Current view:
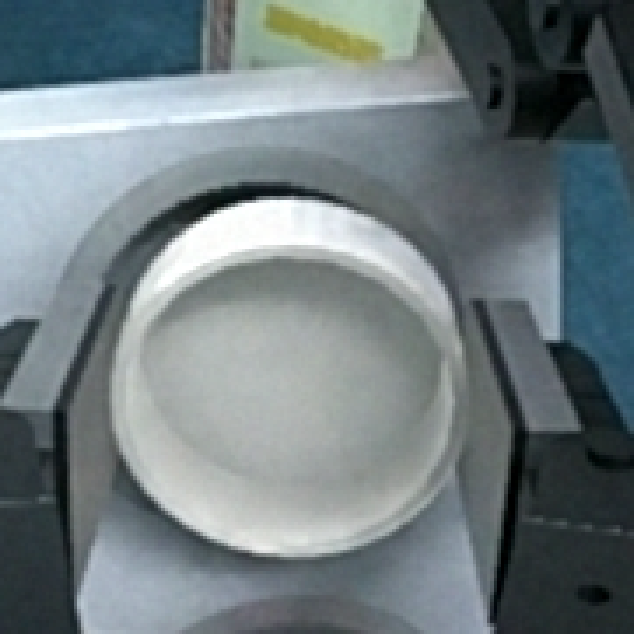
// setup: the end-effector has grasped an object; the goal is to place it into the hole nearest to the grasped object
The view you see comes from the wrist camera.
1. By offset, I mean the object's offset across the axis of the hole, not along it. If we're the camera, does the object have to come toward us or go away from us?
away from us
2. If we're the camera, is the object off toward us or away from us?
toward us
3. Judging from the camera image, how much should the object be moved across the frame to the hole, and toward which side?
3.9 mm toward the left
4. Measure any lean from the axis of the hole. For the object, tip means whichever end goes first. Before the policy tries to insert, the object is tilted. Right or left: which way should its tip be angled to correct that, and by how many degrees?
Left, 10.2 degrees
